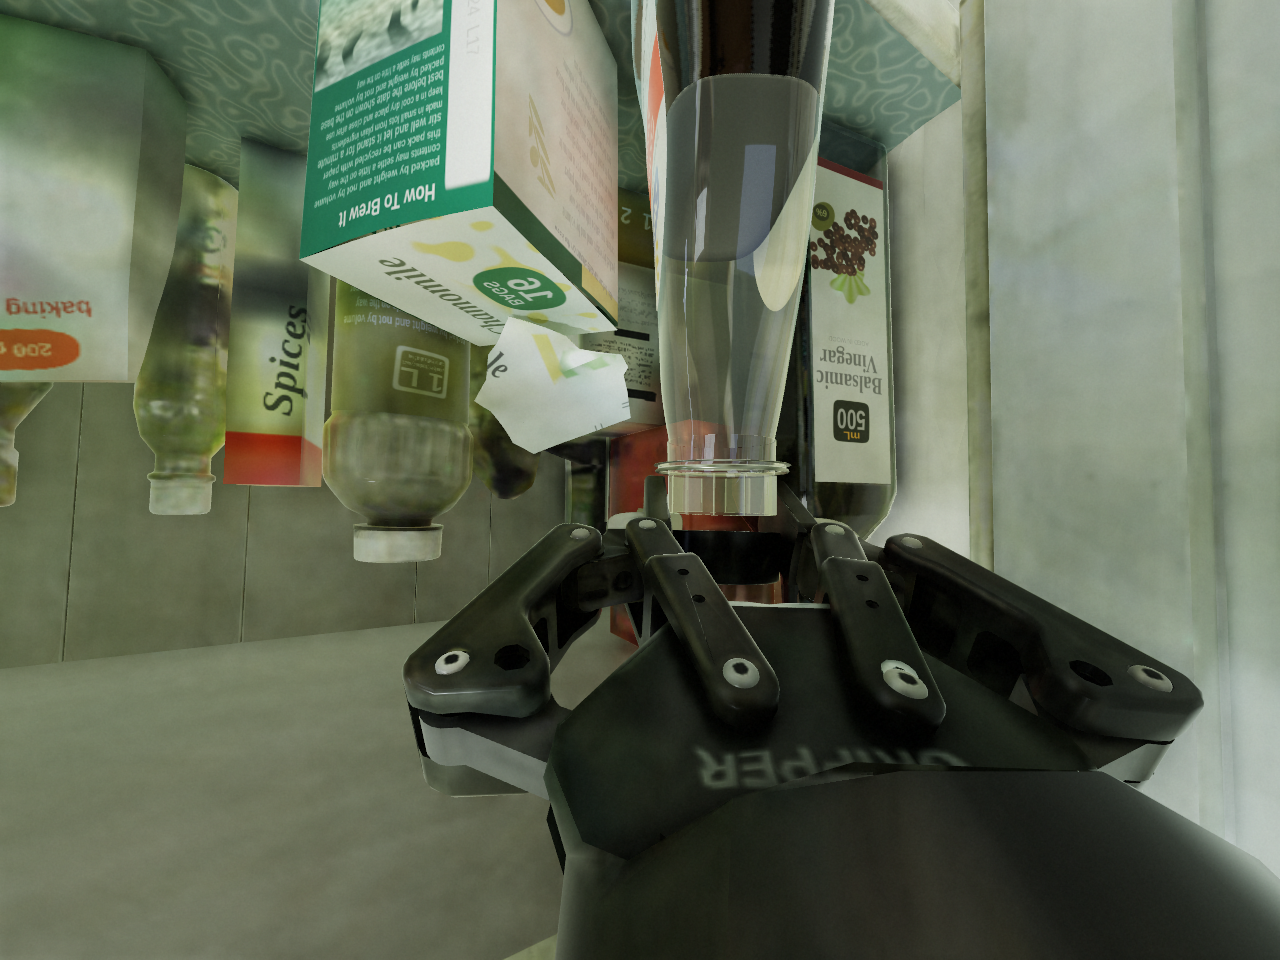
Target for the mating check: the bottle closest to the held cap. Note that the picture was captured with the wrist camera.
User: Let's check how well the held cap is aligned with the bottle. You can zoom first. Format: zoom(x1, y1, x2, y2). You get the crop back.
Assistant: zoom(660, 460, 830, 630)
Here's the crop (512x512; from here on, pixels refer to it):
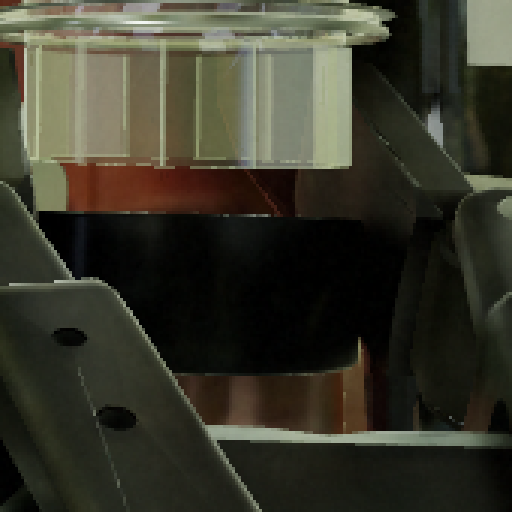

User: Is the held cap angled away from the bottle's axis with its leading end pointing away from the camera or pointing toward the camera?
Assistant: Away

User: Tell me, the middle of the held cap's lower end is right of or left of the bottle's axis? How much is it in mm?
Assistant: Left, 0.4 mm

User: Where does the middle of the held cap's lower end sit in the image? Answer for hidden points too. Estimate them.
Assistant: (176,214)

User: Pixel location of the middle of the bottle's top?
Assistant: (180,161)

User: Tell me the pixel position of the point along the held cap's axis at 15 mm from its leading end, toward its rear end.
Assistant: (175,348)

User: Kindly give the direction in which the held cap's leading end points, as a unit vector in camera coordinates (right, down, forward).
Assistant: [0.03, -0.99, 0.12]

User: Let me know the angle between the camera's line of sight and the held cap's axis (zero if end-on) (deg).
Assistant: 89°

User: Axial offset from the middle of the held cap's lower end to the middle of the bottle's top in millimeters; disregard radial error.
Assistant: 6.3 mm

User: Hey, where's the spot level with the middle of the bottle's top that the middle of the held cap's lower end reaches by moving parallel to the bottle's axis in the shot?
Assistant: (177,159)
